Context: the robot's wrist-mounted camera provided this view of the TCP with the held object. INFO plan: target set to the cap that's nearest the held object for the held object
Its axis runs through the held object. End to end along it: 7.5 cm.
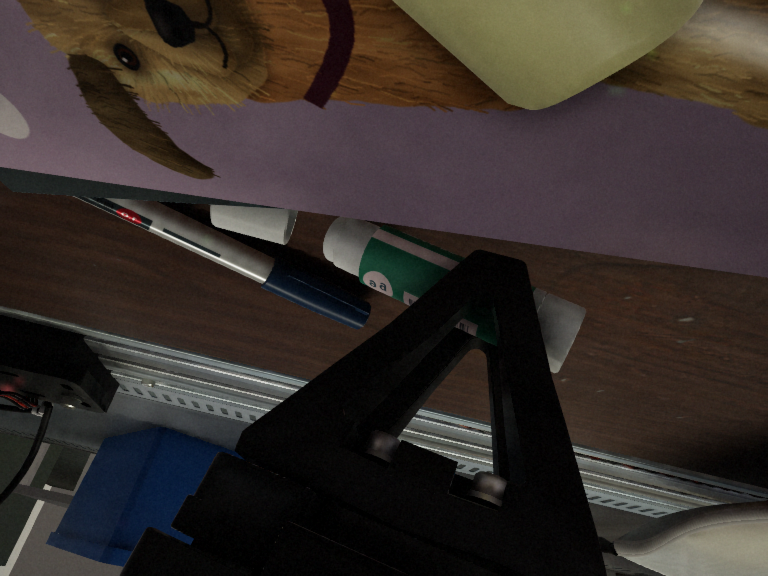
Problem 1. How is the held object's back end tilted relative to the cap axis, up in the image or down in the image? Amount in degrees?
down, 8 degrees
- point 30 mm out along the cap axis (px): [392, 239]
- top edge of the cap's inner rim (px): [300, 184]
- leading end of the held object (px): [335, 236]
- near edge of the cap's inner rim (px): [289, 211]
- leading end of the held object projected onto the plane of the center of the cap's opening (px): [294, 225]
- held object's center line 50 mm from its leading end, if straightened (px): [488, 277]
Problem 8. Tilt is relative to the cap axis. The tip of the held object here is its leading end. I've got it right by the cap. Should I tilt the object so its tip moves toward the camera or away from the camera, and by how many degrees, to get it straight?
Tip toward the camera, 23°
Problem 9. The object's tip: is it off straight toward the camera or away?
Away, by 23°.
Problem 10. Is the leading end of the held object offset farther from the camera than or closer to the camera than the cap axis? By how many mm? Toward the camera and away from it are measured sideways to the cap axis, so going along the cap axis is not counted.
Can't tell exactly from this view: somewhere between 3.0 mm farther and 13.0 mm farther. A closer look or another angle would help.
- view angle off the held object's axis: 65 degrees
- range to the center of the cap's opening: 15.7 cm
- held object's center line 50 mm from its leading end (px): [483, 302]
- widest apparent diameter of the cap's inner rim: 57 px
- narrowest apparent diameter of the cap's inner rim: 7 px
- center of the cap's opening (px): [293, 212]
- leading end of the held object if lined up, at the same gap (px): [337, 224]
